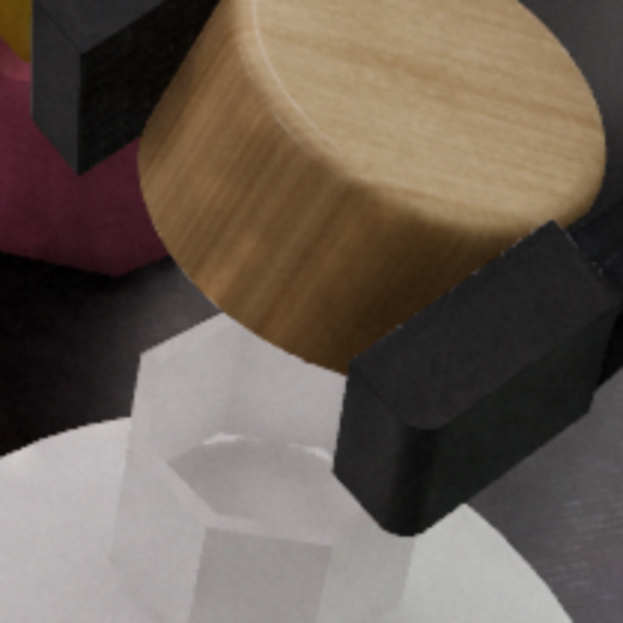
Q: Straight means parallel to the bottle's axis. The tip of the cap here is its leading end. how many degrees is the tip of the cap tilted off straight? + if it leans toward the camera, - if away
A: +5°
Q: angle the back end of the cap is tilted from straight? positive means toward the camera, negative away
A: -5°
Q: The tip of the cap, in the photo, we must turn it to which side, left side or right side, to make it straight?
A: right
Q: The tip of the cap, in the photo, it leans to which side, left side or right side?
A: left
